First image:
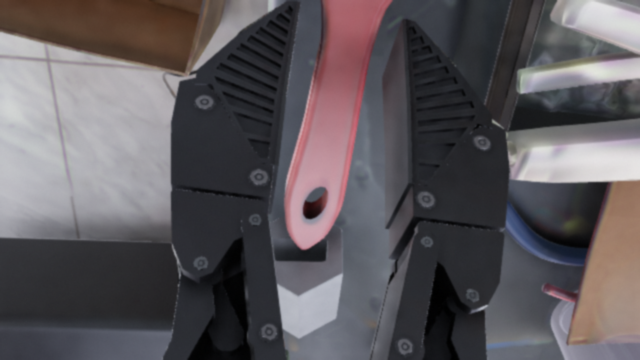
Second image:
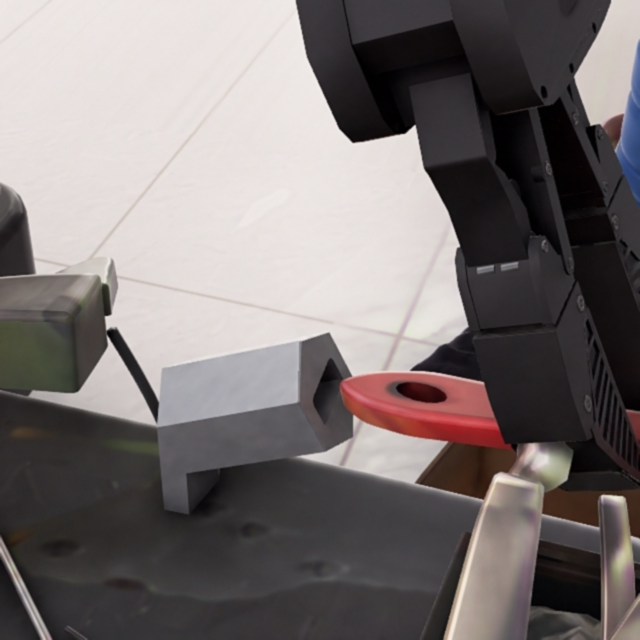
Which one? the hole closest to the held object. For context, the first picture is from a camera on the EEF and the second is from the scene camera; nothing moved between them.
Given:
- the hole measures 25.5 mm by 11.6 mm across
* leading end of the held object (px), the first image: [303, 243]
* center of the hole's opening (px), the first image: [299, 249]
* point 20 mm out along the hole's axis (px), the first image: [299, 228]
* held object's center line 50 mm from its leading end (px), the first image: [322, 157]
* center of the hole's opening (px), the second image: [327, 390]
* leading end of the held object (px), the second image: [341, 391]
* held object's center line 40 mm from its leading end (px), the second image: [451, 407]
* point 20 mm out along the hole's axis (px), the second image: [379, 380]
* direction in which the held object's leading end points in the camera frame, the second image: [-0.91, -0.12, 0.41]
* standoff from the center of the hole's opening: 5.8 mm
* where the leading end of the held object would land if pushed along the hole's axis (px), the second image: [327, 393]
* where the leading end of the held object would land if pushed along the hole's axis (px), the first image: [303, 249]

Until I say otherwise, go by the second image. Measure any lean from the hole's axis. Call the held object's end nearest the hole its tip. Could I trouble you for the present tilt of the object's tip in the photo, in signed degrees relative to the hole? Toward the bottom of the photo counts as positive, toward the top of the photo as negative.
-17°

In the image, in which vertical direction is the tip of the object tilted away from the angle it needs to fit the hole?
Up

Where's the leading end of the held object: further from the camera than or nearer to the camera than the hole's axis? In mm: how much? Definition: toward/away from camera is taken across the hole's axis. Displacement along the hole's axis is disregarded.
nearer, 1.2 mm

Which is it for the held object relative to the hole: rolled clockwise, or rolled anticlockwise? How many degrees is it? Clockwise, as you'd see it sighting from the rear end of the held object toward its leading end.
clockwise, 2°

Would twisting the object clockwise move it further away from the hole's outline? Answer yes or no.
Yes

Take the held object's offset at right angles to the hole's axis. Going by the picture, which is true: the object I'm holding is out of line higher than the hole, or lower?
lower

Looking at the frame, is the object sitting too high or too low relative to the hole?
Too low

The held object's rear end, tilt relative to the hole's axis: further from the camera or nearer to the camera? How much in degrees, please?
further, 3°

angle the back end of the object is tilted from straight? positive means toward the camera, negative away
-3°
